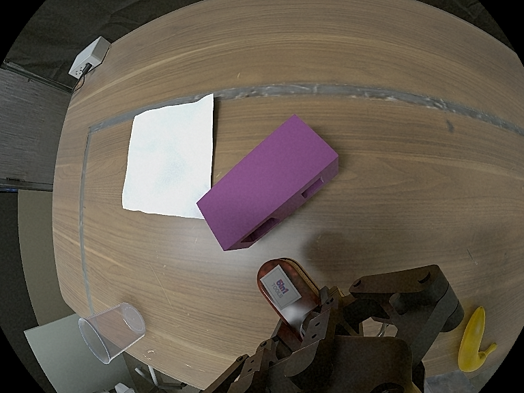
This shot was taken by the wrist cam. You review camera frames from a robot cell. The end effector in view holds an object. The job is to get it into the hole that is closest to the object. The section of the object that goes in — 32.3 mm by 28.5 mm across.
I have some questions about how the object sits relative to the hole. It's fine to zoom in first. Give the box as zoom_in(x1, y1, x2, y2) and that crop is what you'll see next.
zoom_in(160, 180, 310, 330)
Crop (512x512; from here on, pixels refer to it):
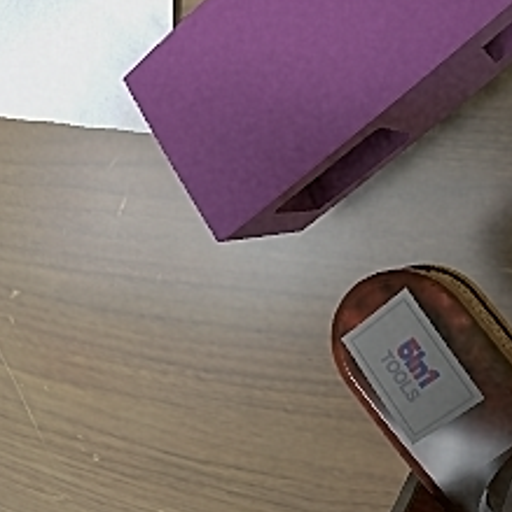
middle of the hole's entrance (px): (346, 172)
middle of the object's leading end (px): (372, 280)
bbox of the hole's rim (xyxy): [269, 126, 414, 214]
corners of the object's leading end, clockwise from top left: (329, 303), (373, 266), (409, 260), (371, 292)
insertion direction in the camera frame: [-0.56, -0.75, 0.36]
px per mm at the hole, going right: 3.9
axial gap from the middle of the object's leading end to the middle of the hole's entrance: 27 mm
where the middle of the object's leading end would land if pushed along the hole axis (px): (307, 187)

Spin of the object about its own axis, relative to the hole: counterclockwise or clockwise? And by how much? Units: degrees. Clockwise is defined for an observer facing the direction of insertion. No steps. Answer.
2 degrees clockwise

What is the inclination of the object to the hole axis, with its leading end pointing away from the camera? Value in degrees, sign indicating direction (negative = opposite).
4

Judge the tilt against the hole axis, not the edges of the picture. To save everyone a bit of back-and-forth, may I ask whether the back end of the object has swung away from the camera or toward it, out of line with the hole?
Toward

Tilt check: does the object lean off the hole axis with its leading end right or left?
left

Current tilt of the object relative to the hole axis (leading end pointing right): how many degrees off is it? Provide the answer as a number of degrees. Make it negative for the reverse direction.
-3

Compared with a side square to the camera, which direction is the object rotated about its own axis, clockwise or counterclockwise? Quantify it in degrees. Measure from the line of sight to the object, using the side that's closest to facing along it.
18 degrees counterclockwise

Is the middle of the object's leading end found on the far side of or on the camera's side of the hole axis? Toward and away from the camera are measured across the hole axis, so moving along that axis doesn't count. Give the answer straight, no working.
camera's side

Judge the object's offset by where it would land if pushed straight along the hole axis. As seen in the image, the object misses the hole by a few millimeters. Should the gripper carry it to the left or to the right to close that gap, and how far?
To the right, 10 mm

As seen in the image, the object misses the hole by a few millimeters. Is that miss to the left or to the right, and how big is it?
To the left, 10 mm
